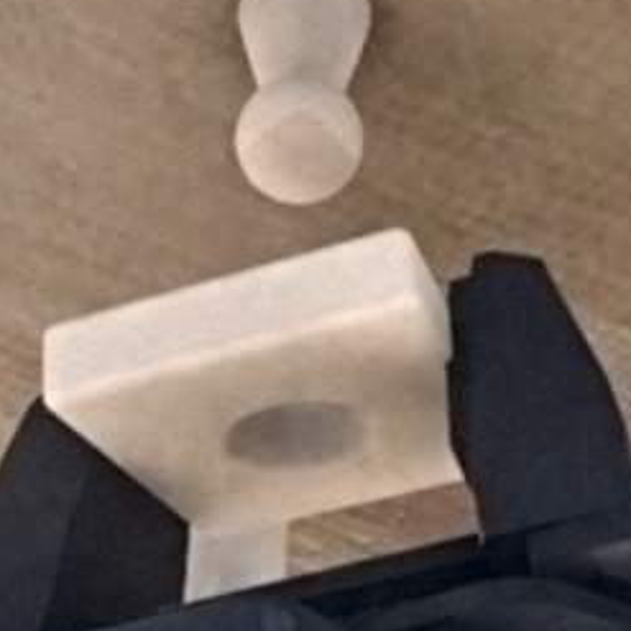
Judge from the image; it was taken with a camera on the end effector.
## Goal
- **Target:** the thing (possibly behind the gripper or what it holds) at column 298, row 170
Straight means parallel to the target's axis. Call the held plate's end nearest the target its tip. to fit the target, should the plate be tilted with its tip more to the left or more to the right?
right
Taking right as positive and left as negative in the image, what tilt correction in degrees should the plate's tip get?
7°
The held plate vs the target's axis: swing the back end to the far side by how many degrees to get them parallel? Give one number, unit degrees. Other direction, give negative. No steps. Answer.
-22
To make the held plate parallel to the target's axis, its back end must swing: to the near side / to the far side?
near side
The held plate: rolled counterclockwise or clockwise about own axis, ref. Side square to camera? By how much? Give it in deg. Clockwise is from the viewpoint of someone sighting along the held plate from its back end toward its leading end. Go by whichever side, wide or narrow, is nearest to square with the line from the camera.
counterclockwise, 18°
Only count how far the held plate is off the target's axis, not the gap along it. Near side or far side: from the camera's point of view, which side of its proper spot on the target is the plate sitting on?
Far side
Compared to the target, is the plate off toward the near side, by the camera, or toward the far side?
Toward the far side, 3.4 mm.
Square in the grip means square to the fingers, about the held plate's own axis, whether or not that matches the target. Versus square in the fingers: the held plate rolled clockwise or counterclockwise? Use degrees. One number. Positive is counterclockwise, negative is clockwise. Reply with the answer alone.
-2
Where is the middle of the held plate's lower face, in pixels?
(289, 366)
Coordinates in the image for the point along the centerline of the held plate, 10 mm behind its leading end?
(297, 438)
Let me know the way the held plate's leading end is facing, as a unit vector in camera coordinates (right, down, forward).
[-0.11, -0.85, 0.52]
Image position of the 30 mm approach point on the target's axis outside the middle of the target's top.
(293, 279)
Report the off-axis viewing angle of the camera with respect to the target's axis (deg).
28°
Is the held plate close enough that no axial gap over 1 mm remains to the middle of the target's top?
no
